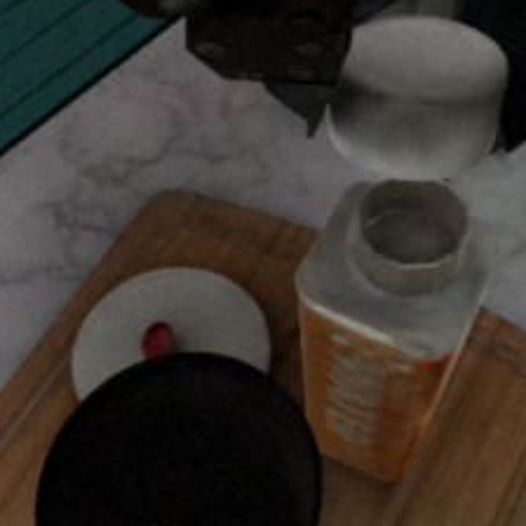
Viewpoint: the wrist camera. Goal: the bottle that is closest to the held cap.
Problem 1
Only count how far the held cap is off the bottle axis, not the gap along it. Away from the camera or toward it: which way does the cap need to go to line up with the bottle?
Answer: away
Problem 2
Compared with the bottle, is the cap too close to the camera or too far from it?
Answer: Too close
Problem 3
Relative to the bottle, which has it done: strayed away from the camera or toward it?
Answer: toward
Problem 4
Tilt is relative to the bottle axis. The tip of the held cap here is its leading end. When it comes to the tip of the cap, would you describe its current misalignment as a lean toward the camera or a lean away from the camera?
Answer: Toward
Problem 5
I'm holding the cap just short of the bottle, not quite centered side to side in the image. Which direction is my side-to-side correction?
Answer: Rightward.
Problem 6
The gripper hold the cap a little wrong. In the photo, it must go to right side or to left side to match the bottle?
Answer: Right side
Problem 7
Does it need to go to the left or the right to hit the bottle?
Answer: right
